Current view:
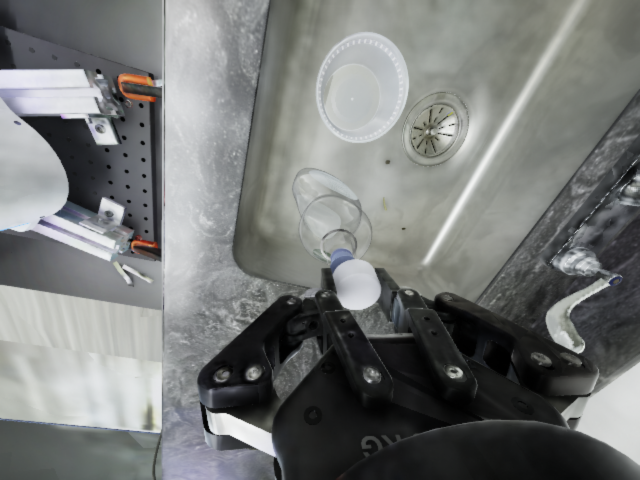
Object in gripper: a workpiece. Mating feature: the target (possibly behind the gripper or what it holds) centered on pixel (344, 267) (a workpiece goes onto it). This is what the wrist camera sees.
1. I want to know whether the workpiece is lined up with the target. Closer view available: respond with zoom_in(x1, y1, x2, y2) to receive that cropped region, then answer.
zoom_in(300, 230, 400, 330)
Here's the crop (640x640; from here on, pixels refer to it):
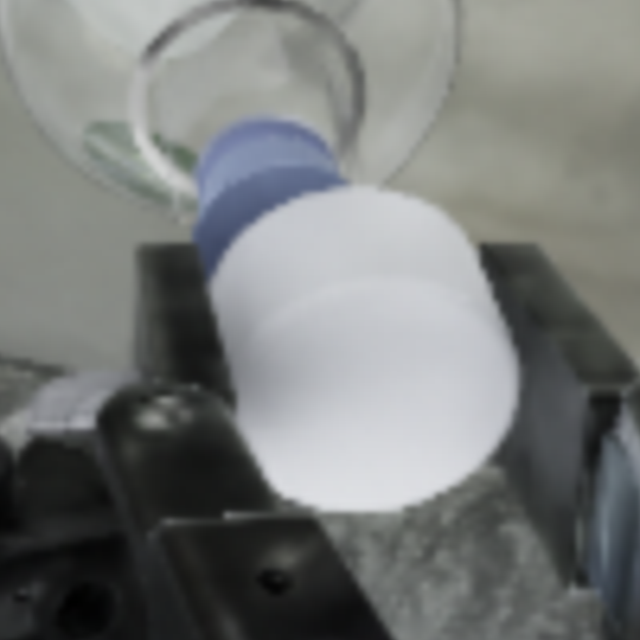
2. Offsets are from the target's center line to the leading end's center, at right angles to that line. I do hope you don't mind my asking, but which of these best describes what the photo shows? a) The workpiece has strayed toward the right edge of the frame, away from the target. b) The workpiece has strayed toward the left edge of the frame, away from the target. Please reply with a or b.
a
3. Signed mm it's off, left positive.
-5 mm
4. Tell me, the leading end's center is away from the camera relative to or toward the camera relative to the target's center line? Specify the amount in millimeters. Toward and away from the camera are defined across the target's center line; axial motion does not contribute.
Away, 9 mm
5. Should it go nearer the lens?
Yes
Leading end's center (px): (343, 304)
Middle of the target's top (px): (283, 243)
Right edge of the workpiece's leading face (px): (480, 269)
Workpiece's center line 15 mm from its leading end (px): (369, 390)
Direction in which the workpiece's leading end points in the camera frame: [-0.05, -0.46, 0.89]
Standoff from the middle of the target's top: 2 mm
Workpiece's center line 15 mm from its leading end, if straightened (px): (369, 388)
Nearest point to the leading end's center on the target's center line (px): (285, 251)
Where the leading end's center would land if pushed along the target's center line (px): (341, 295)
